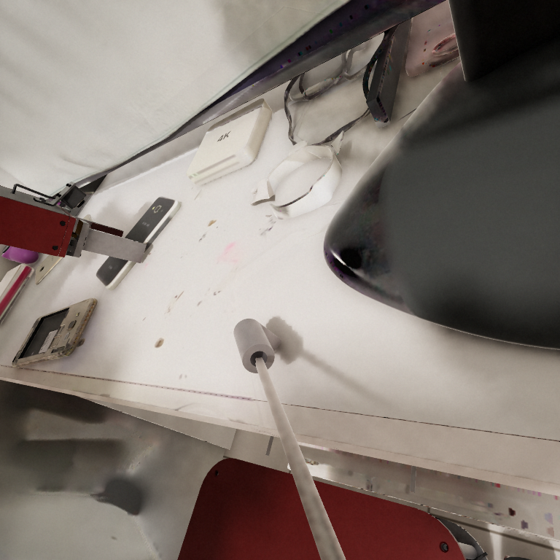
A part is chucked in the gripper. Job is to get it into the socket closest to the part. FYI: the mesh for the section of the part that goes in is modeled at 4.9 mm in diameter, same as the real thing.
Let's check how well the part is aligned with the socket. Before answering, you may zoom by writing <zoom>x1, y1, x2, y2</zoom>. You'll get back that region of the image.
<zoom>190, 320, 290, 420</zoom>
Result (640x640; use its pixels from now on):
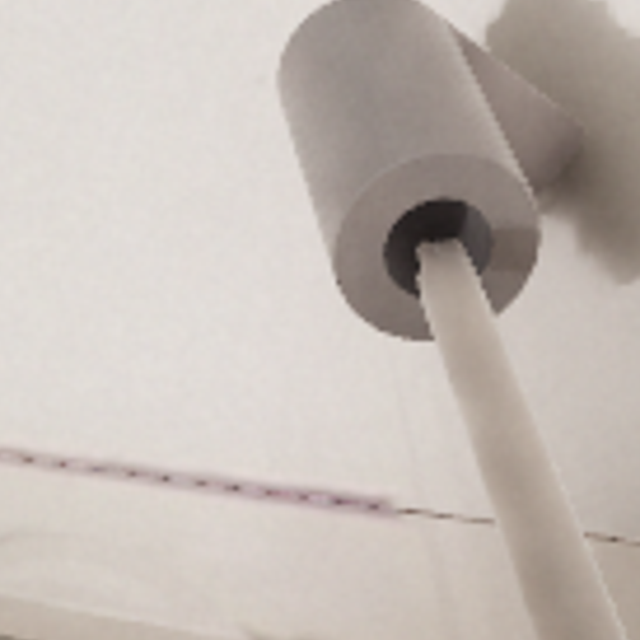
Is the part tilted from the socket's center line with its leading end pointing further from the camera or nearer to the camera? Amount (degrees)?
Further, 10°
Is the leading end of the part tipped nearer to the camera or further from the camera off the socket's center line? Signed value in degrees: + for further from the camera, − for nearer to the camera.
10
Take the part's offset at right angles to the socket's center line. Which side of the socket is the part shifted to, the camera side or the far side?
The camera side, 2 mm.
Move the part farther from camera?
Yes
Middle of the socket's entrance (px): (438, 248)
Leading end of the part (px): (433, 245)
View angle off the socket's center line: 32°
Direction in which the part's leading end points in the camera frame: [-0.19, -0.13, 0.97]
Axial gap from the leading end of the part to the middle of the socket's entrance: 3 mm
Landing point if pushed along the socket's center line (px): (426, 228)
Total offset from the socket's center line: 2 mm
